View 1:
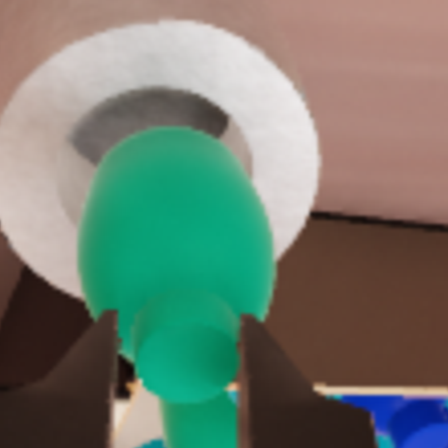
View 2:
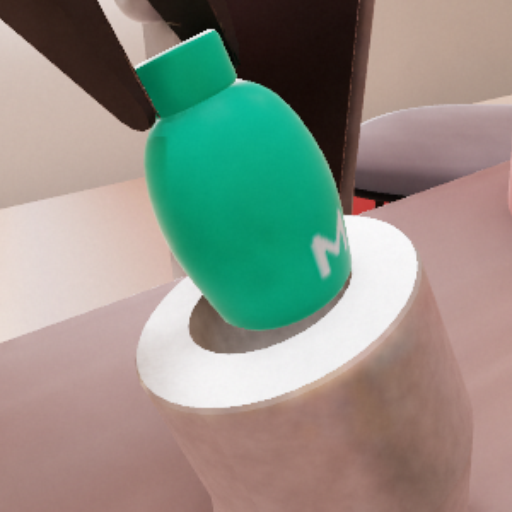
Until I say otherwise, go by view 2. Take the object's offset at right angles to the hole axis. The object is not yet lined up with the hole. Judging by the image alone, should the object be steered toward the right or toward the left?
Toward the left
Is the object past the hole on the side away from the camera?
No
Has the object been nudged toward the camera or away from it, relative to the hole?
Toward it
